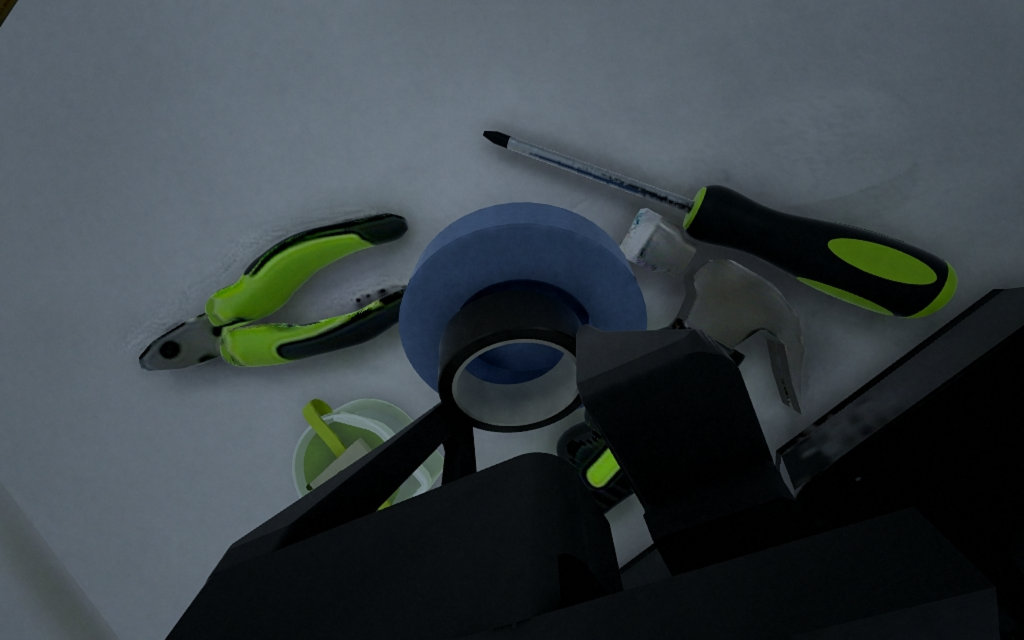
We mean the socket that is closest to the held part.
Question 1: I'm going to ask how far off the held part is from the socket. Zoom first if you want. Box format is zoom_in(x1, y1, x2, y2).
zoom_in(360, 210, 620, 470)
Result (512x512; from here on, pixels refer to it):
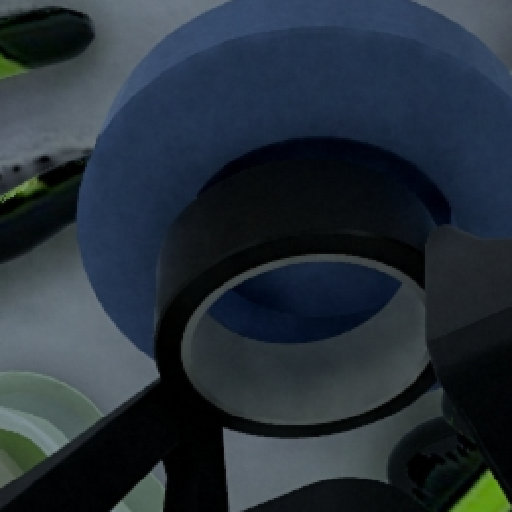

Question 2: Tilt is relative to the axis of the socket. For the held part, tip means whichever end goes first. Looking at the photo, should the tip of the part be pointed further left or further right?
It should be pointed further right.

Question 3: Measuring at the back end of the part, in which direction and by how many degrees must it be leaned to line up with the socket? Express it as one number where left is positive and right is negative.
+7°

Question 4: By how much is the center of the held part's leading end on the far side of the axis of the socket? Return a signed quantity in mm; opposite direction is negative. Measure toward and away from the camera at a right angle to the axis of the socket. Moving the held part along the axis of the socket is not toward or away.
-1

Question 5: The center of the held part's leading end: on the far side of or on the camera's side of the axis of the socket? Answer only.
camera's side

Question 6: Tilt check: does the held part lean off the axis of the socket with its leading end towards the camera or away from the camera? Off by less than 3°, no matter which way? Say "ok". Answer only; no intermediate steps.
towards

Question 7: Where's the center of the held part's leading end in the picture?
(300, 271)

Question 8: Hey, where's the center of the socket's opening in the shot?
(319, 255)

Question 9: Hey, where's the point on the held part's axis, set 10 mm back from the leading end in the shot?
(306, 312)

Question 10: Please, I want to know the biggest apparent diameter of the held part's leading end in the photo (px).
285

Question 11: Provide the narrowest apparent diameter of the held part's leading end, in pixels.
203

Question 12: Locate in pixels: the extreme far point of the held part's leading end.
(299, 362)

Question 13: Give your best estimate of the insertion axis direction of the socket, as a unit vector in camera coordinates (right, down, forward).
[0.02, -0.59, 0.81]

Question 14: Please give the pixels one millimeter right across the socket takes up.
5.4

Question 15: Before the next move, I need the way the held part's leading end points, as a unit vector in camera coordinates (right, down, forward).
[-0.10, -0.65, 0.76]

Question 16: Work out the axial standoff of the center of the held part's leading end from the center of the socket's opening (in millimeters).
6

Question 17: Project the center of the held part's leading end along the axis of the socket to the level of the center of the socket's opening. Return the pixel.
(300, 250)

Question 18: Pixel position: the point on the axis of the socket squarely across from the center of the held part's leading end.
(319, 277)
